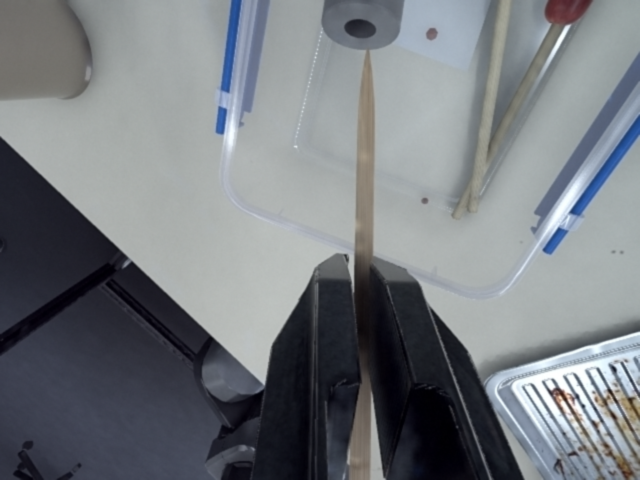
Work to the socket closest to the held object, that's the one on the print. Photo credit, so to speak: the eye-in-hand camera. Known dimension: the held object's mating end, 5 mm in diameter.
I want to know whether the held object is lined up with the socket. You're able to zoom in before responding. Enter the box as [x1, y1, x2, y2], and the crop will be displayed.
[290, 0, 470, 180]
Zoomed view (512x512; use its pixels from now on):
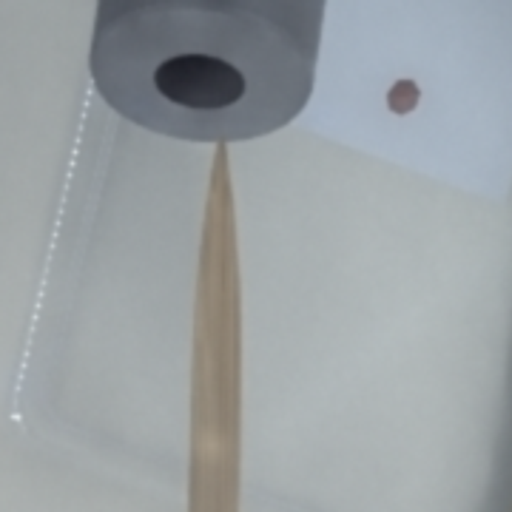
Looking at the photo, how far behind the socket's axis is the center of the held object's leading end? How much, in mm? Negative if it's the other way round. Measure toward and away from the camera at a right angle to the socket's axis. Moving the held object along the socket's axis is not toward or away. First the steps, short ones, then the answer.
Leading end at [221, 133], socket at [199, 82]
Gap along the axis ≈ 7.1 mm
Pushed straight in, it lands at [231, 66]
Its miss has a component of 19.8 px toward the viewer
Scale that way ≈ 5.56 px/mm
Offset = 19.8 / 5.56 = 3.6 mm
=> -3.6
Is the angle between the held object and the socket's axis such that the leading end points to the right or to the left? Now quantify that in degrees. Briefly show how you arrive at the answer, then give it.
Leading end at [221, 133]
30 mm back along its center line: [216, 396]
If it were straight, that would be at [179, 413]
The difference has a component of 31.9 px to the right
At about 9.71 px/mm, that's 31.9 / 9.71 = 3.3 mm
Its back end leans asin(3.3 / 30) = 6° that way, so its leading end points to the left
=> left, 6°
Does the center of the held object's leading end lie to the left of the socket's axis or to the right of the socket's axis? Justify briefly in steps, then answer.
Leading end at [221, 133], socket at [199, 82]
Gap along the axis ≈ 7.1 mm
Pushed straight in, it lands at [231, 66]
Its miss has a component of 28.8 px to the right
Scale that way ≈ 9.3 px/mm
Offset = 28.8 / 9.3 = 3.1 mm
=> right
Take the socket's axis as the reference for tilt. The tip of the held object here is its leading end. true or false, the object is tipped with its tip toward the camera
false
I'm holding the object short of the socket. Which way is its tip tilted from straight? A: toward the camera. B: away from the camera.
B
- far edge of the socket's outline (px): [196, 108]
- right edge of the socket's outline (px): [245, 88]
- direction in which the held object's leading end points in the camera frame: [0.04, -0.98, 0.19]
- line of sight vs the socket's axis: 60°
